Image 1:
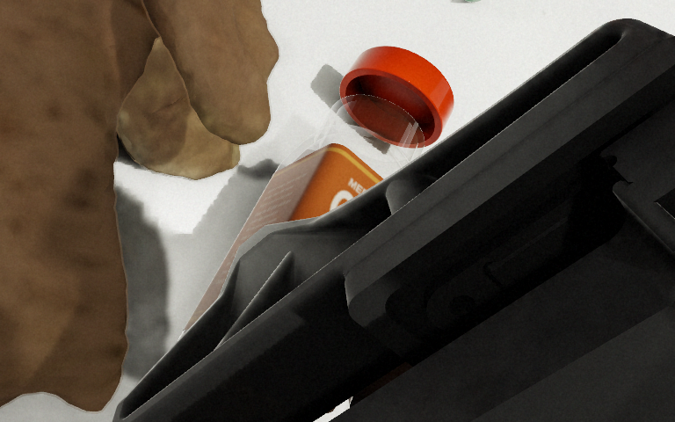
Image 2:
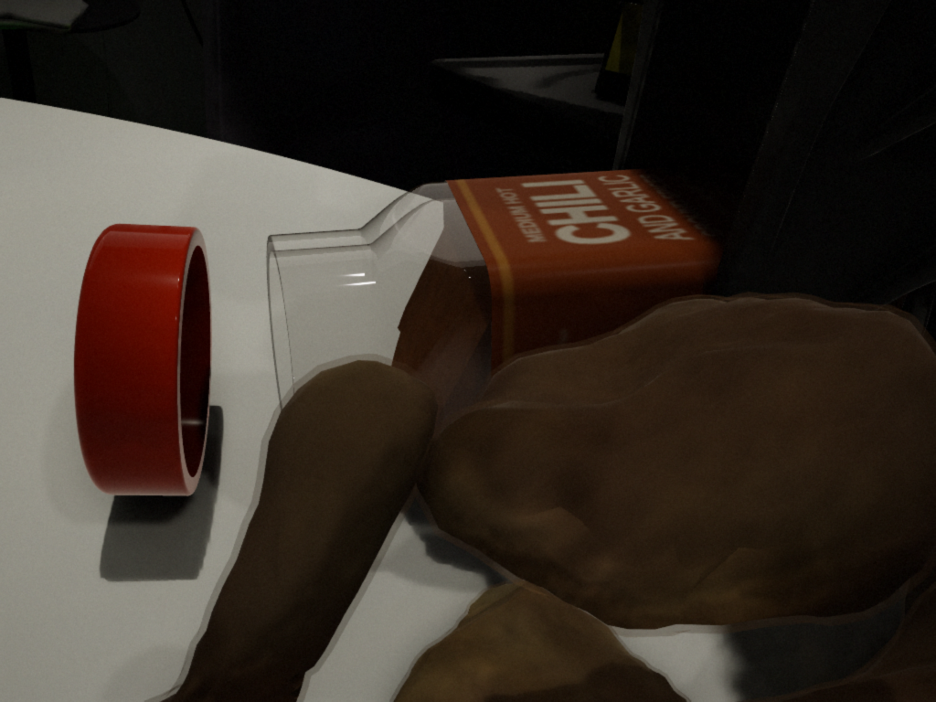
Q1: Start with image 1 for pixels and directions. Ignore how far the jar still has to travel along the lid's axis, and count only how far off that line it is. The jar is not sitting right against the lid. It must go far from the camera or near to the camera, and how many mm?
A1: Far from the camera, by 4.1 mm.
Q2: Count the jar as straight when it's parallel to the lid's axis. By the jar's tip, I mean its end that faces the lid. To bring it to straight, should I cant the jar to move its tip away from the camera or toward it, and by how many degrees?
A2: Tip toward the camera, 7°
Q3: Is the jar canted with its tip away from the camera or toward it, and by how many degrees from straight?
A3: Tip away from the camera, 7°
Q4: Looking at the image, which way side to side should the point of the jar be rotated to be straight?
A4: Right
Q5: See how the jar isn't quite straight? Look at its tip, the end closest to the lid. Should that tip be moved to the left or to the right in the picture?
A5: Right
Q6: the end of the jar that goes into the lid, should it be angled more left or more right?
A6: right
